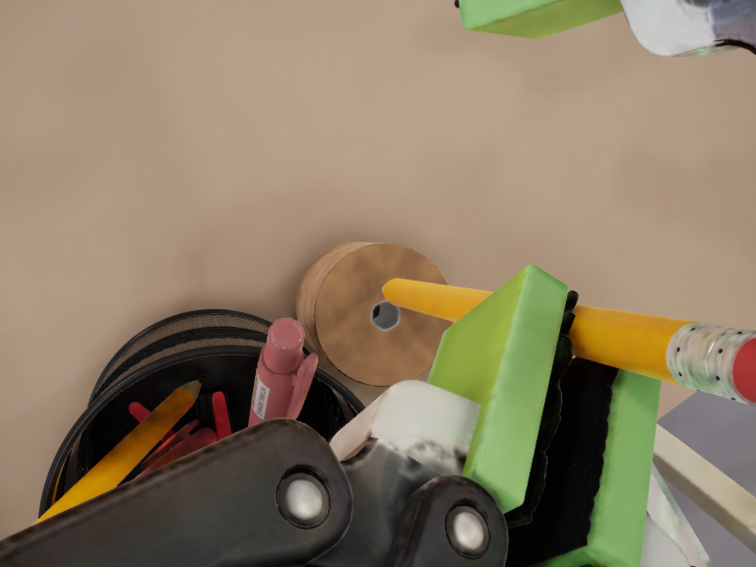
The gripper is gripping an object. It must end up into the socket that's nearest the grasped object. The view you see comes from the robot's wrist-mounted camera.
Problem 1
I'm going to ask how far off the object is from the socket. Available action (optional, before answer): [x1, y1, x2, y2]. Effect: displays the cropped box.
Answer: [320, 230, 450, 360]
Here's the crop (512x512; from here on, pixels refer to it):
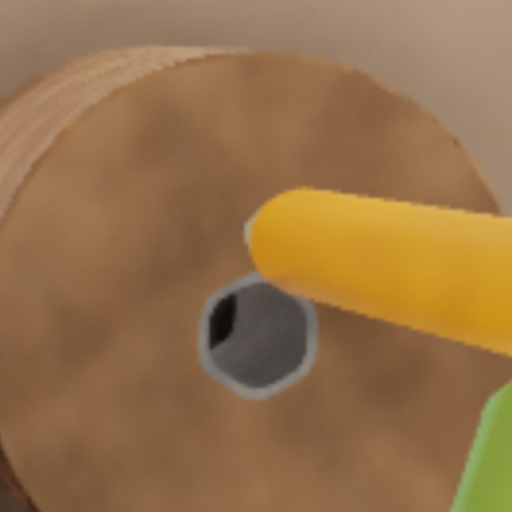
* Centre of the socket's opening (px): x=258, y=335
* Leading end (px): x=246, y=230
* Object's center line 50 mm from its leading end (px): x=417, y=266
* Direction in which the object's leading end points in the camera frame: [-0.20, -0.04, 0.98]
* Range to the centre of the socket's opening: 26.6 cm
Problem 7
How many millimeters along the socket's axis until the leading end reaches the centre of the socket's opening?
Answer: Hard to tell from nearly end-on: probably 0 to 11 mm. A look from the side would help.
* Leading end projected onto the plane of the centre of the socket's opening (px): x=235, y=227
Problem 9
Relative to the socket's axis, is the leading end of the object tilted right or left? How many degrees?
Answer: Right, 1°
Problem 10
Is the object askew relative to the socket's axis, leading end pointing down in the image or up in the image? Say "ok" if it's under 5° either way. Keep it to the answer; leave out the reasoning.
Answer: ok
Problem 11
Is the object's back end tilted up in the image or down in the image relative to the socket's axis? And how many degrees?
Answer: Up, 1°
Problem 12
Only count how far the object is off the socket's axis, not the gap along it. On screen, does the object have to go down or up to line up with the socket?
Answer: Down
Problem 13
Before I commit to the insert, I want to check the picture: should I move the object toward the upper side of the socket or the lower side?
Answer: Move it toward the lower side in the picture.
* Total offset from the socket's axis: 8.4 mm
